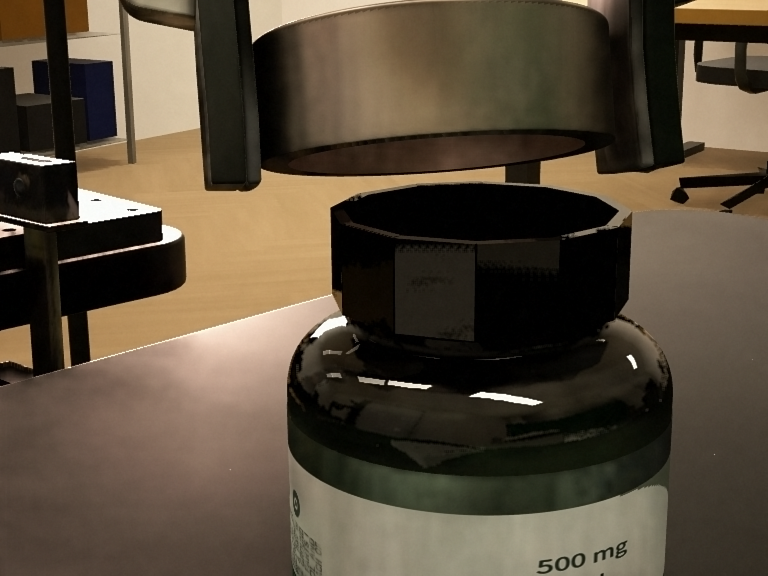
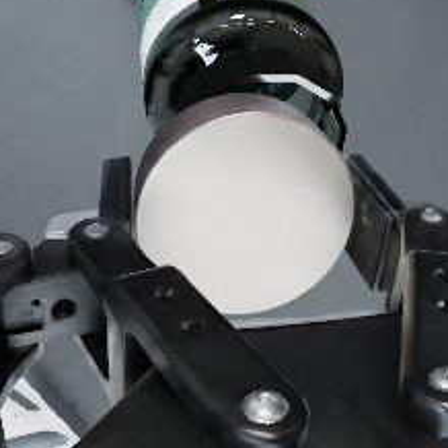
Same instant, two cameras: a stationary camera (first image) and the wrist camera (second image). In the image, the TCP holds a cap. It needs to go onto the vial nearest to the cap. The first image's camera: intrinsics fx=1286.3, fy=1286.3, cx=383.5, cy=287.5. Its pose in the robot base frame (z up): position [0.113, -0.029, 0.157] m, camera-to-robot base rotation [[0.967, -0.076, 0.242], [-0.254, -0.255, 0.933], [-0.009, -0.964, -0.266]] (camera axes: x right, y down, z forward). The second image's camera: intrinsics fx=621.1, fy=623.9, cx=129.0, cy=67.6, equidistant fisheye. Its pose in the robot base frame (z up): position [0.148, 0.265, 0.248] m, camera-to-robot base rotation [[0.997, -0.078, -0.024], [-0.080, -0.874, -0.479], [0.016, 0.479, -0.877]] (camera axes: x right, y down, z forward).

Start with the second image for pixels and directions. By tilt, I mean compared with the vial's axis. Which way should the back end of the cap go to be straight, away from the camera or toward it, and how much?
Away from the camera, 16 degrees.
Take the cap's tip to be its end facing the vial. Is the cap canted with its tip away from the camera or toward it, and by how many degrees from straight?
Tip away from the camera, 16°
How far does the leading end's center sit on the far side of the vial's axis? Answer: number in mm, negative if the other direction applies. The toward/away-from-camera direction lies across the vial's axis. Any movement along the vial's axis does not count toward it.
+3.2
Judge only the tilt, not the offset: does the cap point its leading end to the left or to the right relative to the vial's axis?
Left
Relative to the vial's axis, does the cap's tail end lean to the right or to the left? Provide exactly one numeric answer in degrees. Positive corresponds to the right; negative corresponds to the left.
+5
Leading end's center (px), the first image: (436, 156)
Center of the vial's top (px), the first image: (479, 208)
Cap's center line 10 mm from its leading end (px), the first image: (431, 90)
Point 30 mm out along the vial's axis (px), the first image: (482, 18)
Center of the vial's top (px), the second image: (263, 149)
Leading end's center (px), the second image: (236, 191)
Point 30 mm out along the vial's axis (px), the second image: (287, 224)
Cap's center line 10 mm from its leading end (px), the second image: (243, 207)
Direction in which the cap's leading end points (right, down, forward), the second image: [-0.01, -0.21, 0.98]
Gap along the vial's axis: 9.9 mm
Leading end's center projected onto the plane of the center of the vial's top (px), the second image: (230, 169)
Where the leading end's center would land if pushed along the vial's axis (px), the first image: (435, 219)
